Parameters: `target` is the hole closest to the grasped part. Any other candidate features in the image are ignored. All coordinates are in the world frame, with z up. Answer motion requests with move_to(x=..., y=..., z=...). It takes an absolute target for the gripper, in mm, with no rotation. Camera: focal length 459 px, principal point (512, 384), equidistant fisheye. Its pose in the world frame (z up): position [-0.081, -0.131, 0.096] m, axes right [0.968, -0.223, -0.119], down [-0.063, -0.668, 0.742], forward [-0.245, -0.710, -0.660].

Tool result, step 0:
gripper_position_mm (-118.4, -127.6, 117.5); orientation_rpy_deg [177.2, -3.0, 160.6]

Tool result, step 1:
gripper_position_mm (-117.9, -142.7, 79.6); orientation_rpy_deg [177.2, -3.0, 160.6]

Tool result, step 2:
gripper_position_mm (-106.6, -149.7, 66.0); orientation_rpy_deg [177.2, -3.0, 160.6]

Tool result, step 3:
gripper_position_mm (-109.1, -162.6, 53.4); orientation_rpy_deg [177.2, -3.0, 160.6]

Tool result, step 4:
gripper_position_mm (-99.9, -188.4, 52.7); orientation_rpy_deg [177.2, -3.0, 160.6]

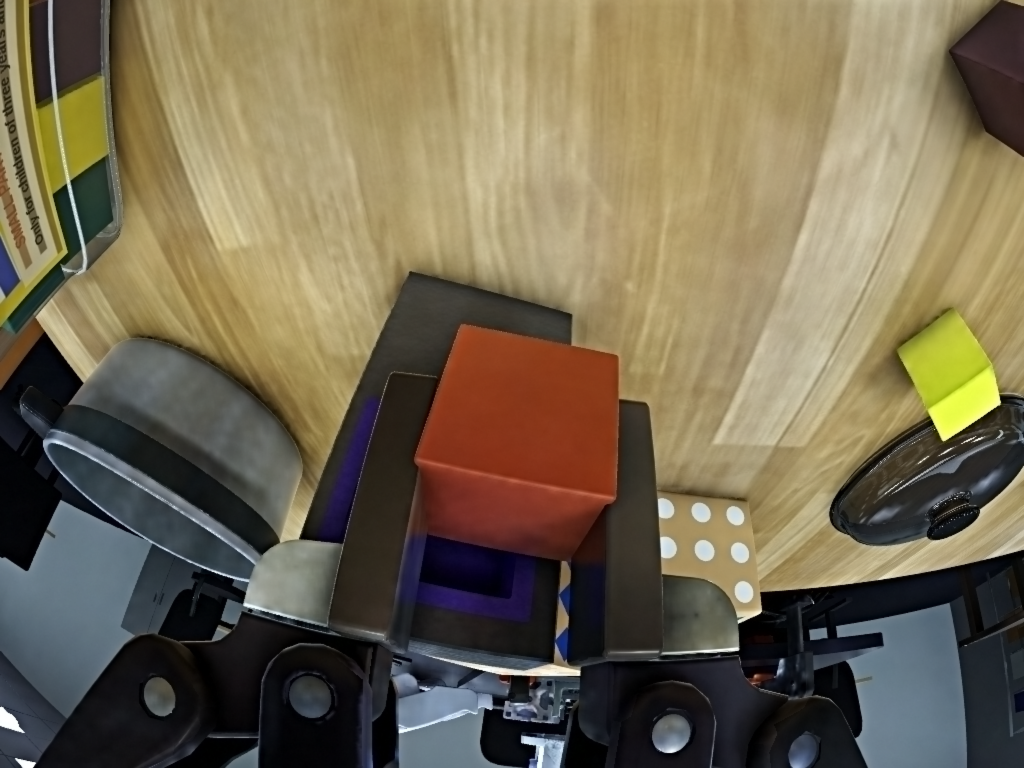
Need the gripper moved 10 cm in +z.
move_to(x=-99.9, y=-188.4, z=152.7)

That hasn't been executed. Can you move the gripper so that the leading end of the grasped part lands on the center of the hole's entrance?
move_to(x=-111.4, y=-185.2, z=58.1)

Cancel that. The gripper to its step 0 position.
move_to(x=-118.4, y=-127.6, z=117.5)
